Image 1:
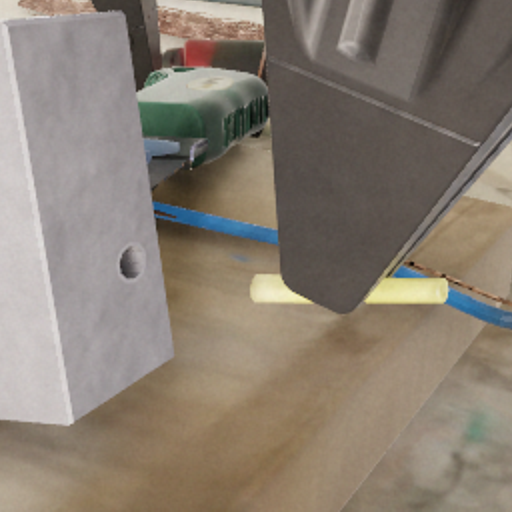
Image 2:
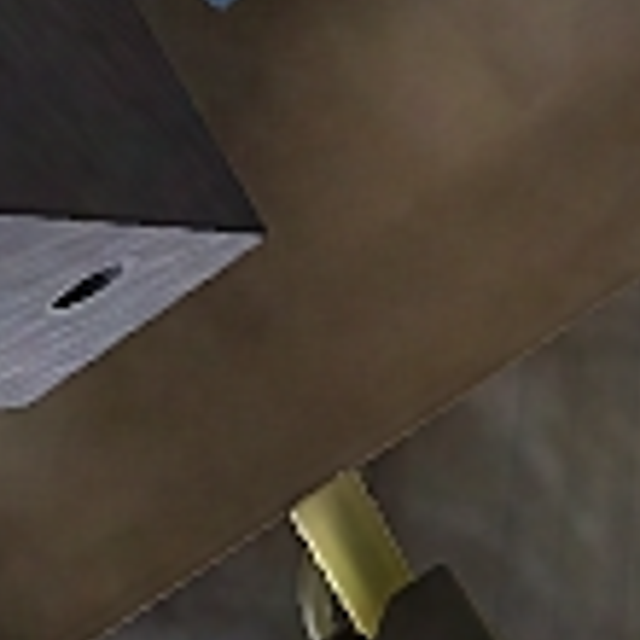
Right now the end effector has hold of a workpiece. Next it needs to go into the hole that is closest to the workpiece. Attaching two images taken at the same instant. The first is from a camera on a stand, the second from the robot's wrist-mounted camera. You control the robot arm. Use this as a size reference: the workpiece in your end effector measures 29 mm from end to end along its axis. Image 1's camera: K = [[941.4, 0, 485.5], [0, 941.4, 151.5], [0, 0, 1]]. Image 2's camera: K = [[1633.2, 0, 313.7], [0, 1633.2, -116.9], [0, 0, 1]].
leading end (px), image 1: (257, 288)
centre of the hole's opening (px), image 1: (131, 262)
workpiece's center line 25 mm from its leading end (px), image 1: (420, 290)
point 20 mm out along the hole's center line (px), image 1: (254, 265)
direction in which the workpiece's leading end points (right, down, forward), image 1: [-0.95, 0.03, 0.31]
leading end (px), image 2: (321, 489)
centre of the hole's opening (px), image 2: (91, 286)
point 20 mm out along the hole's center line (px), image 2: (253, 593)
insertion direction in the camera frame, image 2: [-0.51, -0.78, 0.37]
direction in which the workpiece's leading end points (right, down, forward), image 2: [-0.51, -0.77, 0.38]
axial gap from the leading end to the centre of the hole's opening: 17.0 mm
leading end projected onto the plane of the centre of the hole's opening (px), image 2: (184, 244)
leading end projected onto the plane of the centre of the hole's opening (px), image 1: (157, 284)
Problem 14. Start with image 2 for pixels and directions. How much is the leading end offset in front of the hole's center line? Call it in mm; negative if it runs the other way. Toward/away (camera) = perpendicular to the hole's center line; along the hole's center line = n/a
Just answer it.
-3.0
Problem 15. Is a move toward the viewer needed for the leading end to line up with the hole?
yes
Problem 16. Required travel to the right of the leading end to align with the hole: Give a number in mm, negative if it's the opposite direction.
-6.2
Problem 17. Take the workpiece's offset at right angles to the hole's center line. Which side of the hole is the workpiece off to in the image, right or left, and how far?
Right, 6.2 mm
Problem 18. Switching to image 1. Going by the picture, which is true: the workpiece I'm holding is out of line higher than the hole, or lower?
lower
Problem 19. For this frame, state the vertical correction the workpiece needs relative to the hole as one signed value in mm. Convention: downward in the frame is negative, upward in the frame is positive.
+3.1 mm
